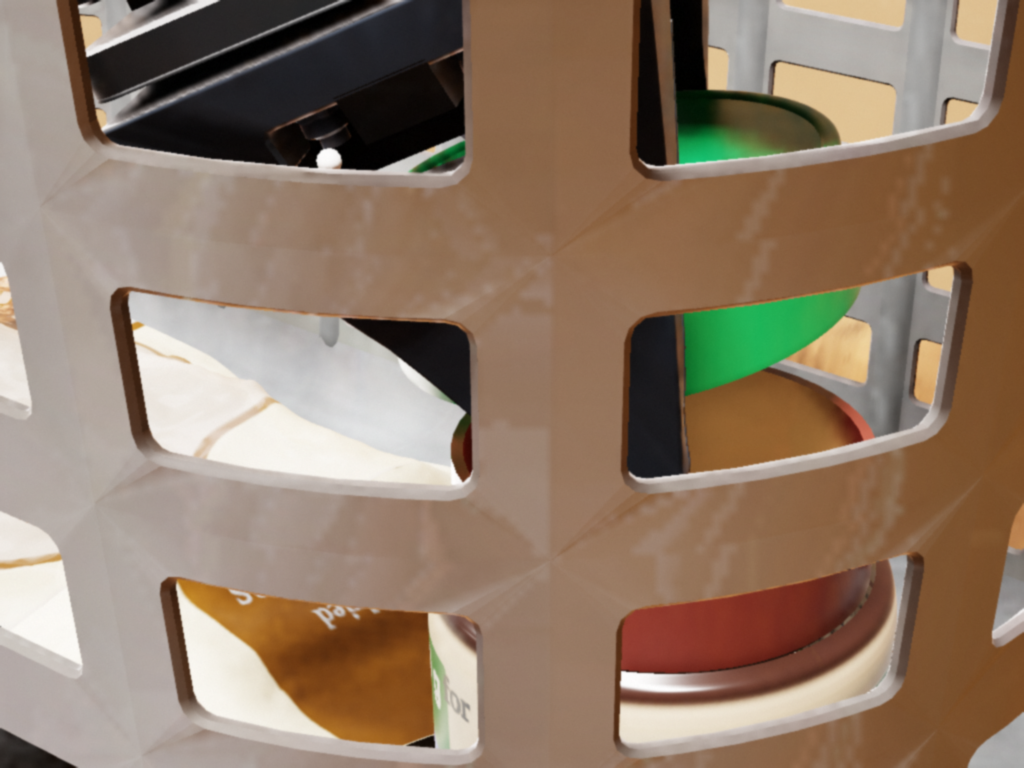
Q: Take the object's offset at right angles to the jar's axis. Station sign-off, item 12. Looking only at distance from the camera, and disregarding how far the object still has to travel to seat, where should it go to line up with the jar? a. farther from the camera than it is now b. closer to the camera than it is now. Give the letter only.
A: b
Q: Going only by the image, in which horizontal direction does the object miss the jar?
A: Leftward
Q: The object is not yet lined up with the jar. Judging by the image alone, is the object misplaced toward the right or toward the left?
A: Toward the left
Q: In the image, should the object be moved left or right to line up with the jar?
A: Right
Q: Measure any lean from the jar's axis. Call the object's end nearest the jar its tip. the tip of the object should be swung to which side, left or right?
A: left
